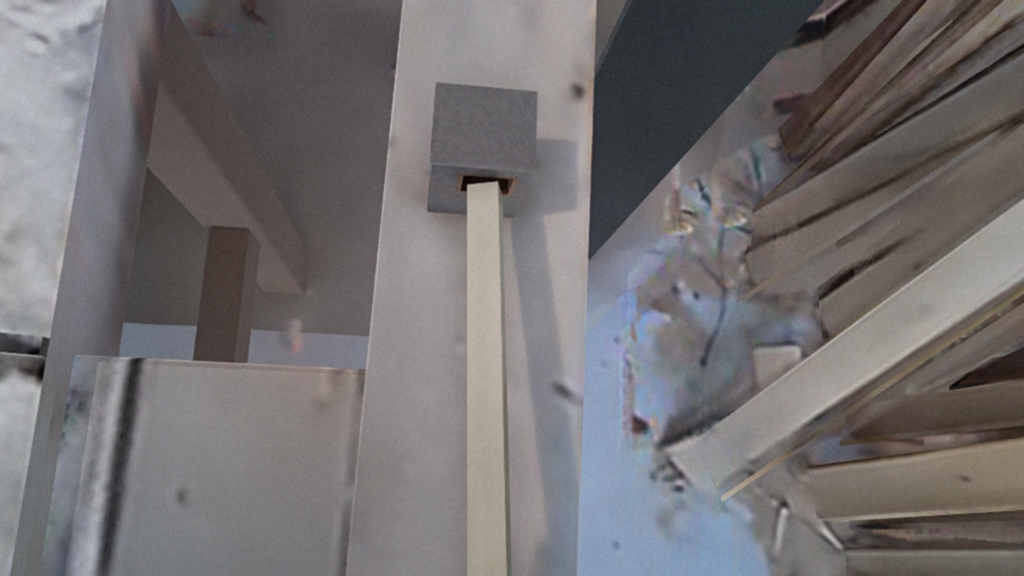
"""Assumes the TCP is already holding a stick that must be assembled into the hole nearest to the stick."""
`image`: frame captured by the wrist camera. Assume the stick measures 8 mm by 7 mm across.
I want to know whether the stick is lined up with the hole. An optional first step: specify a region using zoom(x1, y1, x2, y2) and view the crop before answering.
zoom(410, 120, 610, 320)
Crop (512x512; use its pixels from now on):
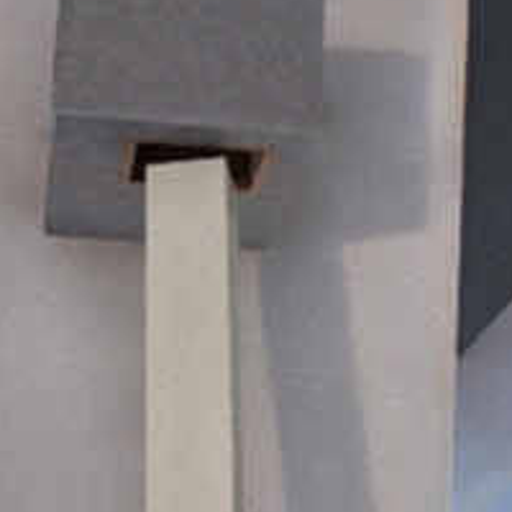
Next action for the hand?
Tilt the stick's back end 3 degrees left and 14 degrees away from the camera, pivoting on its leading end. Turn it 16 degrees clockwise, as seen from its back end. Move the stick 5 mm away from the camera. Then guide it straight in.
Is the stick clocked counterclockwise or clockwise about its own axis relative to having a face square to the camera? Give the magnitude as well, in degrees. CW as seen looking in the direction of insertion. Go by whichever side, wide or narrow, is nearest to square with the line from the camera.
10 degrees counterclockwise
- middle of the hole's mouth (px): (195, 166)
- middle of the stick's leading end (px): (191, 180)
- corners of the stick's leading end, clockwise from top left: (146, 165), (225, 157), (236, 195), (159, 203)
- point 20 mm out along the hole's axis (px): (187, 352)
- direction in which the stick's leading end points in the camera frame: [-0.03, -0.90, 0.44]
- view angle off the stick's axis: 56 degrees
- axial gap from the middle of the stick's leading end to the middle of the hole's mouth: 3 mm
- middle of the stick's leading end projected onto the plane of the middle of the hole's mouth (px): (193, 149)
